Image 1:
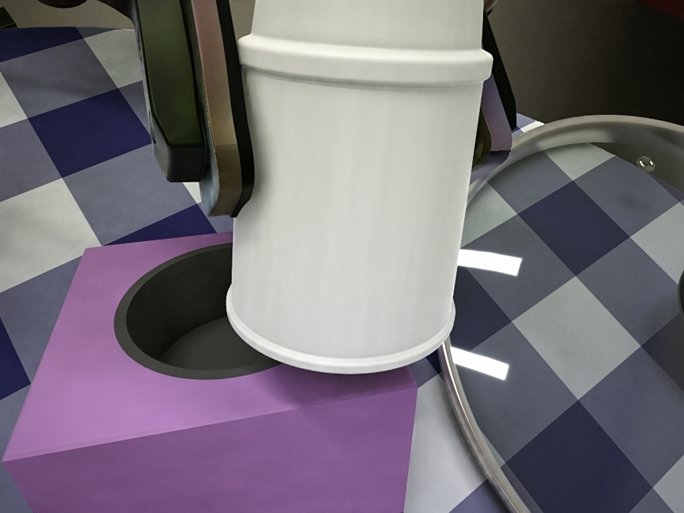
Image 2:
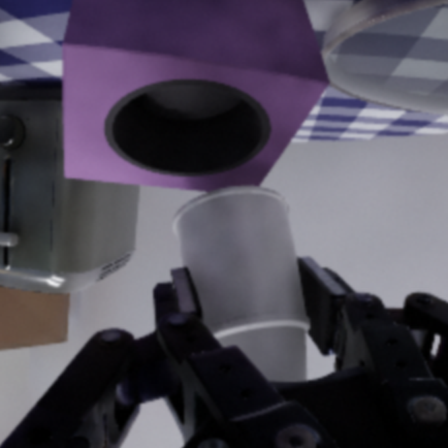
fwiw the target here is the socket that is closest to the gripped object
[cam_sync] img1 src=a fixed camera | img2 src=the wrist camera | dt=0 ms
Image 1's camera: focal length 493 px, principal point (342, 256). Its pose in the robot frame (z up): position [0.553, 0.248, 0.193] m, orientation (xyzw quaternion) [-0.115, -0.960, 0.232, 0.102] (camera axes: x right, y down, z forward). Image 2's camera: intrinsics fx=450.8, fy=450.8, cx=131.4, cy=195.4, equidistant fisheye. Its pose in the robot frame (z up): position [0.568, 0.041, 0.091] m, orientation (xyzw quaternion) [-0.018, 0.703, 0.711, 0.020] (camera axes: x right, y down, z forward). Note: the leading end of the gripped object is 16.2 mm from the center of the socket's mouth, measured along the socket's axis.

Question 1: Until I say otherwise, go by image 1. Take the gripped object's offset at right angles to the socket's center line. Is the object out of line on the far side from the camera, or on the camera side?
On the camera side, 26 mm.
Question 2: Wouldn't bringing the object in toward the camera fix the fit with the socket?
No
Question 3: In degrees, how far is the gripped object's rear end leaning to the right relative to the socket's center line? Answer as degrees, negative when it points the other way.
5
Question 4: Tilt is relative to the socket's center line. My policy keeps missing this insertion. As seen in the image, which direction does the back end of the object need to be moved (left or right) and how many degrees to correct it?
Left, 5 degrees
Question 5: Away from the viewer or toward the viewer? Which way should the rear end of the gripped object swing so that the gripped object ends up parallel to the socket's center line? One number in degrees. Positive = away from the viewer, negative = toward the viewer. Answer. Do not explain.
-6
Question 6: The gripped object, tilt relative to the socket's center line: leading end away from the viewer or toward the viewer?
toward
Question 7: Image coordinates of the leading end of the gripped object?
(341, 302)
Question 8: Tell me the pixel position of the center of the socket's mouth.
(231, 297)
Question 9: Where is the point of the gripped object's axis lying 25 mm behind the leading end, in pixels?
(349, 187)
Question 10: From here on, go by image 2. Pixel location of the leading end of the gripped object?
(231, 217)
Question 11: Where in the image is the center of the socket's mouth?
(187, 134)
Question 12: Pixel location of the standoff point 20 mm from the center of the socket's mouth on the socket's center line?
(188, 184)
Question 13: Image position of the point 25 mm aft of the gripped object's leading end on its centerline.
(241, 276)
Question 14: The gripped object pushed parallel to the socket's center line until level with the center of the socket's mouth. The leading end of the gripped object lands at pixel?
(228, 181)
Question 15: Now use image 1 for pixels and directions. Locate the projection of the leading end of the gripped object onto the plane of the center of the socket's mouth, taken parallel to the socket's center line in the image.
(341, 358)
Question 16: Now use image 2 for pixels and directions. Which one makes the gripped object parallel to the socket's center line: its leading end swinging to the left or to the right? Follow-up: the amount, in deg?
7 degrees right
